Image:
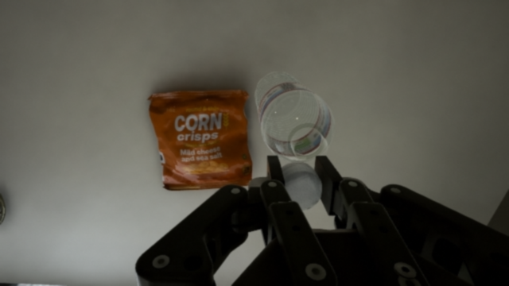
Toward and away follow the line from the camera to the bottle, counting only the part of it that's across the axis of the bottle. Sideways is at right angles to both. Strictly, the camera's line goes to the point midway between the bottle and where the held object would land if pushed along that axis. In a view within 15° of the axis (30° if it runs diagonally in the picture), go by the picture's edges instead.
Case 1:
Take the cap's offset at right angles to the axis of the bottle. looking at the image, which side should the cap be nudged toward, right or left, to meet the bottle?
right

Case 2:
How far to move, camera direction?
5.6 mm toward the camera.

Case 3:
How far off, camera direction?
5.6 mm too far from the camera.
